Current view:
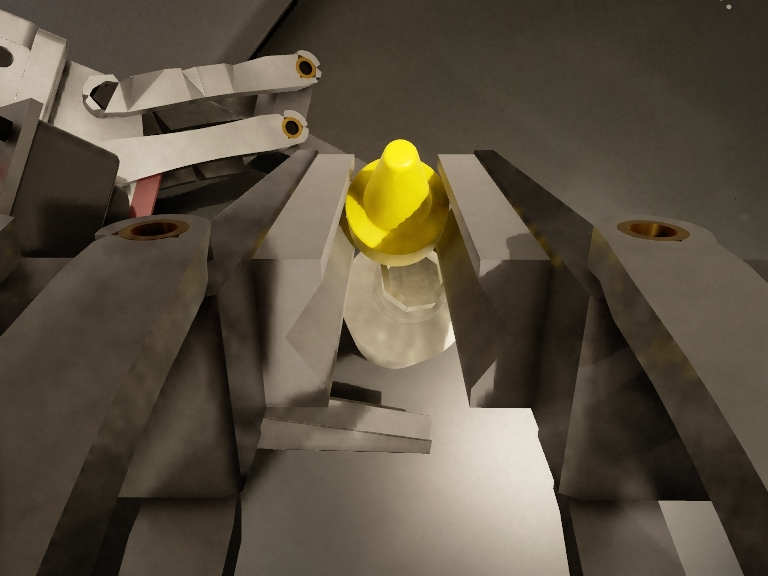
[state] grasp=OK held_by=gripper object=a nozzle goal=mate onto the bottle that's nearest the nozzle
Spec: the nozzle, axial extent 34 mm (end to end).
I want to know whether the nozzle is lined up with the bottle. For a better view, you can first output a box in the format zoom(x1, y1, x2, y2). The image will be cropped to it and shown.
zoom(260, 100, 530, 370)
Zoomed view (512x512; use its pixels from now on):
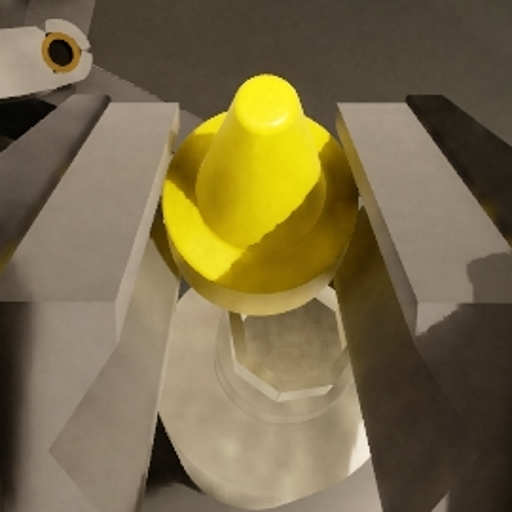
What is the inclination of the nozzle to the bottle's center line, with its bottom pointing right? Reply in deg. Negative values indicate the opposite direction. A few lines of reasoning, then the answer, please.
Bottom at (258, 230)
30 mm back along its center line: (265, 121)
If it were straight, that would be at (273, 133)
The difference has a component of 8.4 px left
At about 11.95 px/mm, that's 8.4 / 11.95 = 0.7 mm
Its top leans asin(0.7 / 30) = 1° that way, so its bottom points right
Answer: 1
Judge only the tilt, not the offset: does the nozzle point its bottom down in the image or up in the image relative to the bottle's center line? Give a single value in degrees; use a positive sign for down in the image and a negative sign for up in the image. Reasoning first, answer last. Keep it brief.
Bottom at (258, 230)
30 mm back along its center line: (265, 121)
If it were straight, that would be at (273, 133)
The difference has a component of 11.3 px up in the image
At about 11.43 px/mm, that's 11.3 / 11.43 = 1.0 mm
Its top leans asin(1.0 / 30) = 2° that way, so its bottom points down in the image
Answer: 2
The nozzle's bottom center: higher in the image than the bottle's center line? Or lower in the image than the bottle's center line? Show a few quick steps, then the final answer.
Bottom at (258, 230), bottle at (295, 325)
Gap along the axis ≈ 1.5 mm
Pushed straight on, it lands at (257, 233)
Its miss has a component of 91.1 px up in the image
Scale that way ≈ 8.72 px/mm
Offset = 91.1 / 8.72 = 10.4 mm
Answer: higher
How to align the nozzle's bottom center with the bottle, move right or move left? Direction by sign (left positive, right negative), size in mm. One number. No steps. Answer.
-4.2
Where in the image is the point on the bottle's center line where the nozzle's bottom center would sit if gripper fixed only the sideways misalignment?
(296, 322)
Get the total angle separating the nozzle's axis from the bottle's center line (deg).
2 degrees
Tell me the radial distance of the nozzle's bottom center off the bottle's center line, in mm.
11.3 mm
